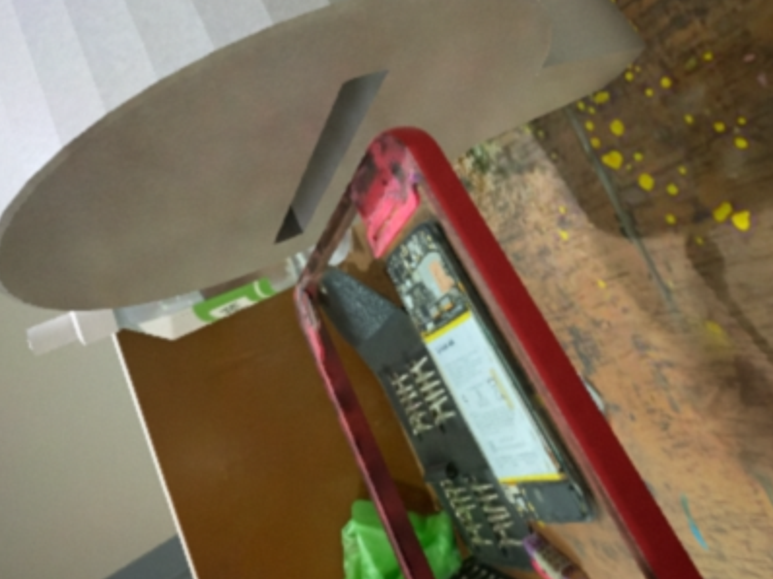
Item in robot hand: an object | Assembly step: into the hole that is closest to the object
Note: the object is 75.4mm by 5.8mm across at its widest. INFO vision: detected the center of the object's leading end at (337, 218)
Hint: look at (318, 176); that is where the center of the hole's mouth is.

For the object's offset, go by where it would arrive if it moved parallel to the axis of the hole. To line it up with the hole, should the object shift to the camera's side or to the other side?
the other side
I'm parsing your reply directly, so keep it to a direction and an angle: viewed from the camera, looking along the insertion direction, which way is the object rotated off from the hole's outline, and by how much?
clockwise 5°
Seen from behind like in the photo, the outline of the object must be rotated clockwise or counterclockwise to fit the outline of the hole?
counterclockwise
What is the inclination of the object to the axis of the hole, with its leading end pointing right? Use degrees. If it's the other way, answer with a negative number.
1
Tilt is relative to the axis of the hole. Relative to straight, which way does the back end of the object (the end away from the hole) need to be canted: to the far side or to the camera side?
Far side
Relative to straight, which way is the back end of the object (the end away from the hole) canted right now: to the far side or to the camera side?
Camera side
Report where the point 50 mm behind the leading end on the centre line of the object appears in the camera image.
(454, 461)
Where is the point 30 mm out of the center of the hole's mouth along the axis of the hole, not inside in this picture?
(380, 300)
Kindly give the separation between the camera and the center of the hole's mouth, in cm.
13.2 cm
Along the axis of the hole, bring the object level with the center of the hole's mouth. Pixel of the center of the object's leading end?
(314, 173)
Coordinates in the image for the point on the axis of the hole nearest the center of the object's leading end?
(340, 221)
